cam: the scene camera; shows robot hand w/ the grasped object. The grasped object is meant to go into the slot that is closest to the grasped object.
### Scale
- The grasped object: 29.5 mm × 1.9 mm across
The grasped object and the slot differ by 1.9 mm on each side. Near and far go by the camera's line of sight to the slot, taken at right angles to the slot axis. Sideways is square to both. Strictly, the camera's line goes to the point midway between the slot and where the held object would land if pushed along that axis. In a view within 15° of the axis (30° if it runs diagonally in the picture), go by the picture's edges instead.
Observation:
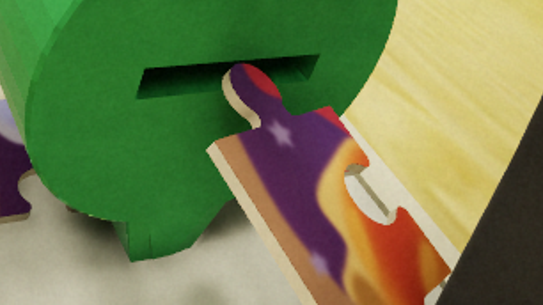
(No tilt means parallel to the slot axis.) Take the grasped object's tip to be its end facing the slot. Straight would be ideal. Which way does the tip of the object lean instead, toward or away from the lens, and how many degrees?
Toward the lens, 20.1°
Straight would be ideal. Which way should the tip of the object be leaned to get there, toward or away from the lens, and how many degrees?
Away from the lens, 20.1°
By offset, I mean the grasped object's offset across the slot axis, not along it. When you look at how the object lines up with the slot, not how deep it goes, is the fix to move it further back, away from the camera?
Yes
